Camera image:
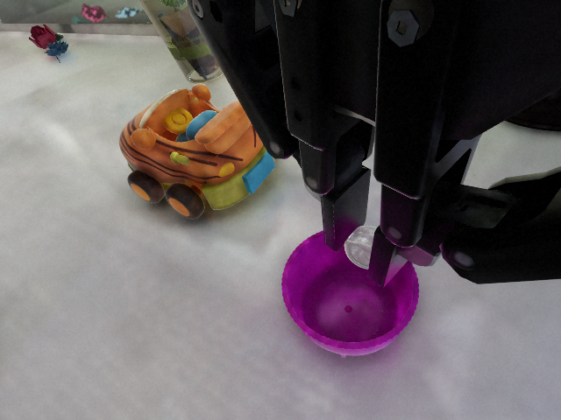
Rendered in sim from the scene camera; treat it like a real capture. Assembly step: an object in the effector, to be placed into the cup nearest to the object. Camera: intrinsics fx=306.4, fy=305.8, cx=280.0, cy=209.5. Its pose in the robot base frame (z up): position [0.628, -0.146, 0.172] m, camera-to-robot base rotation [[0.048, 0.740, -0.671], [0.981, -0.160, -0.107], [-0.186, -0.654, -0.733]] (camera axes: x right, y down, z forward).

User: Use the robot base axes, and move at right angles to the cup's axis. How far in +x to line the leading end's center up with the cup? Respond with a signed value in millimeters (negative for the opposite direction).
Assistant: 10.0
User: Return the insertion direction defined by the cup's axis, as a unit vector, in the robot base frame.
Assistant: [0.00, 0.00, -1.00]
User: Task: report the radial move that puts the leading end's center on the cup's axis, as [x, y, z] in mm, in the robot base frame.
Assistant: [10.0, -11.7, 0.0]
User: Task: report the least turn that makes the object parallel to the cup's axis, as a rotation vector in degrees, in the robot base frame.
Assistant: [2, -3, 0]
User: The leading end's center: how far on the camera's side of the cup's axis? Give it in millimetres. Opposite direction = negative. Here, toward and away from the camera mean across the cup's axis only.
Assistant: -12.2
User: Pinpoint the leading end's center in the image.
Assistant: (368, 249)
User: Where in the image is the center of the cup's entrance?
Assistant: (346, 278)
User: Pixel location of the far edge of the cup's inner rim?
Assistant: (347, 229)
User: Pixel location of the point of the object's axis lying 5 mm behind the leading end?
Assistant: (369, 243)
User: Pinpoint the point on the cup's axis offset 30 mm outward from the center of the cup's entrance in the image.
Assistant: (344, 238)
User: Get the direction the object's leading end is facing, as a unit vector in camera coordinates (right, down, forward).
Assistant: [0.15, 0.61, 0.77]
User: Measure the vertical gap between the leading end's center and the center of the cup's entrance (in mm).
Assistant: 5.0
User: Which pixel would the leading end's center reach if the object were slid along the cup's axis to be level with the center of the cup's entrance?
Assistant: (368, 255)
